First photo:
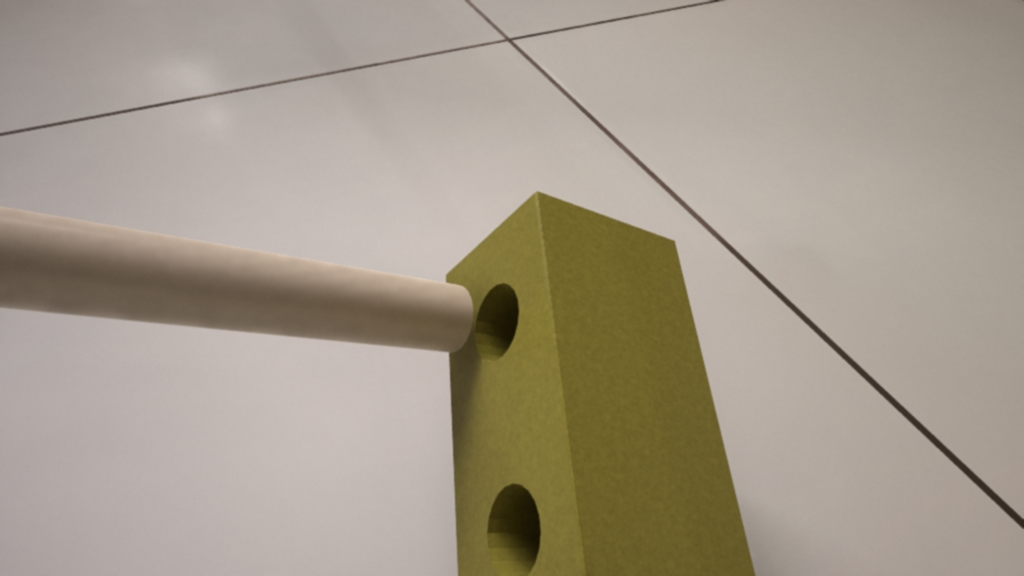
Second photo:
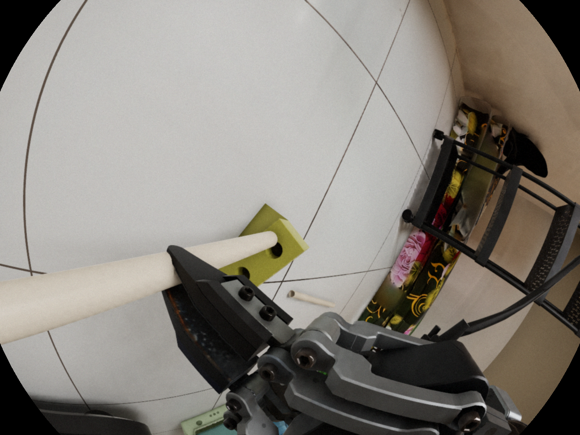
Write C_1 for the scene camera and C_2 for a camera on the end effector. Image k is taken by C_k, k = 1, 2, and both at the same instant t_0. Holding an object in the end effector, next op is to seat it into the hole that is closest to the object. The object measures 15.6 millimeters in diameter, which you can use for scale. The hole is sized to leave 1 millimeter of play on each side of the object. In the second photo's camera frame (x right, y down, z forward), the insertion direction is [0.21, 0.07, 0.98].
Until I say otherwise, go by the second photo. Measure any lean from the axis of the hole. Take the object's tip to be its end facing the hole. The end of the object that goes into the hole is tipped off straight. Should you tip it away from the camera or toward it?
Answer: away
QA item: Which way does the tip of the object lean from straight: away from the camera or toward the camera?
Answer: The tip leans 4° toward the camera.
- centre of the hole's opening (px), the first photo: (495, 322)
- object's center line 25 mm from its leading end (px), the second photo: (259, 242)
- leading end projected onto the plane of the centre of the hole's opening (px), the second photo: (271, 238)
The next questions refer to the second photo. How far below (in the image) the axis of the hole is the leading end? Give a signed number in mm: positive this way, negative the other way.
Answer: -11.3
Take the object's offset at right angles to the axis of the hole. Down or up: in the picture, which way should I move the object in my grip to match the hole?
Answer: down
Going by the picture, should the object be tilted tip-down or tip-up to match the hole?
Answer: tip-down
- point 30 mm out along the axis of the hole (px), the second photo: (264, 252)
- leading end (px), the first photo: (454, 318)
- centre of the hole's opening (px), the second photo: (273, 250)
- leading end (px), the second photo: (269, 239)
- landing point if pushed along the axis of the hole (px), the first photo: (470, 322)
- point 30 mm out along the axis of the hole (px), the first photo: (368, 293)
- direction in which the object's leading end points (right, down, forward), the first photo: [0.79, 0.14, 0.59]
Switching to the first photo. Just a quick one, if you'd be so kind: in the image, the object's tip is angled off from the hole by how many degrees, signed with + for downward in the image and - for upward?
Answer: -4°
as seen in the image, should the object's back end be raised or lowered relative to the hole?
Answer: it should be raised.
